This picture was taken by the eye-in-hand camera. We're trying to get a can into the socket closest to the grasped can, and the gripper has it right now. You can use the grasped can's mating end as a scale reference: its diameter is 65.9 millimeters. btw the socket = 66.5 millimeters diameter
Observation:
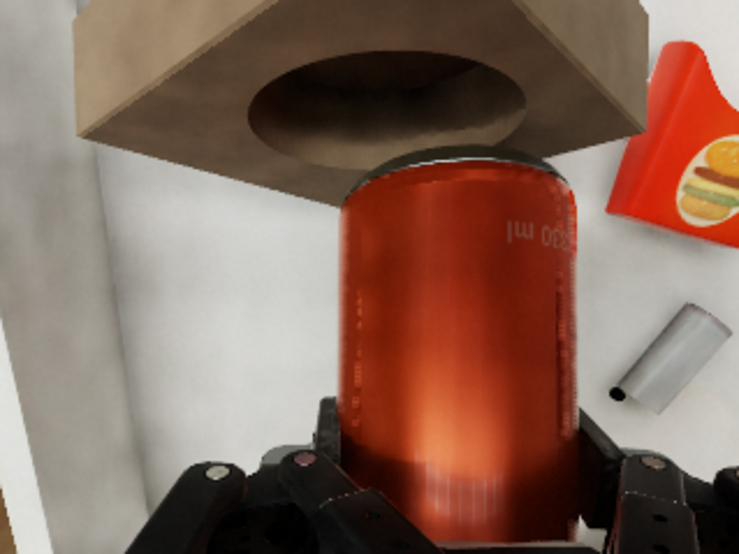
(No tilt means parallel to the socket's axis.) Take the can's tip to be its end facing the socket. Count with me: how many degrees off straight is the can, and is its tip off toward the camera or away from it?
4 degrees, away from the camera.
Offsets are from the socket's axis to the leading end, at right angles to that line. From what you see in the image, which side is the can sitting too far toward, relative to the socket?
The right
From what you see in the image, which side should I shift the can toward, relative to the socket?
The left
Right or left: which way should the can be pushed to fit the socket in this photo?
It should be pushed to the left.
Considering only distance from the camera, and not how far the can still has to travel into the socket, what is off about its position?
It is too far from the camera
